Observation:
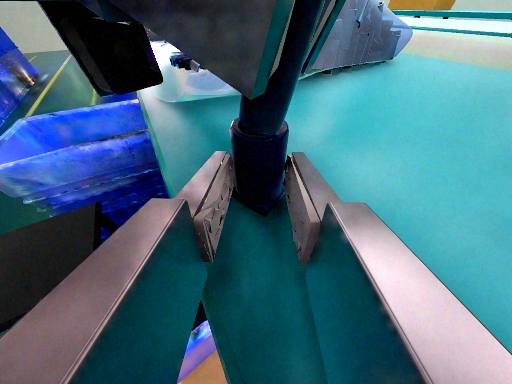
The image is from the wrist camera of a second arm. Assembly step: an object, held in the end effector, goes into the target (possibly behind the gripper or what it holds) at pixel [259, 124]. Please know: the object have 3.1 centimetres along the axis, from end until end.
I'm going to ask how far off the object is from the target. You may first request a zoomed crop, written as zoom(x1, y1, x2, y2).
zoom(200, 40, 340, 180)
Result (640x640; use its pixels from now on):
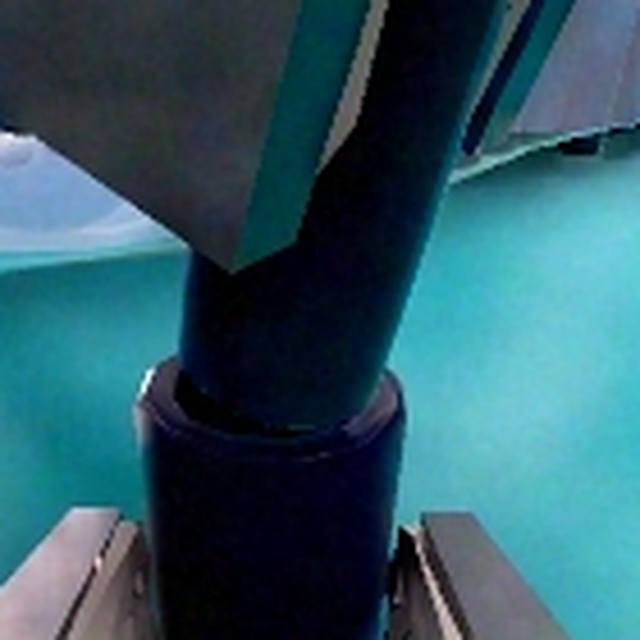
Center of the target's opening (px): (271, 384)
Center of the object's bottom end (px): (278, 370)
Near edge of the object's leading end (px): (275, 433)
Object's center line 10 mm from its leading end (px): (315, 196)
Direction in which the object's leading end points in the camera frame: [-0.17, 0.56, 0.81]
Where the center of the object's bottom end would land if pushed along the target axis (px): (277, 419)
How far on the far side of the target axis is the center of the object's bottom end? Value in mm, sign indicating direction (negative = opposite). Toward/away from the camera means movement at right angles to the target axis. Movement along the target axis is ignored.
-5
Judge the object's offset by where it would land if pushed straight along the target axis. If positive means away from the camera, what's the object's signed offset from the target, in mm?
-5 mm
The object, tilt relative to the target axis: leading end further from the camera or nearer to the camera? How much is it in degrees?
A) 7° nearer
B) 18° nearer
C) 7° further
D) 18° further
C
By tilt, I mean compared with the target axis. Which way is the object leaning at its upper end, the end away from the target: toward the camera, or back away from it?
Toward the camera
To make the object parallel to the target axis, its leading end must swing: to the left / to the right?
Right
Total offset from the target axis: 5 mm
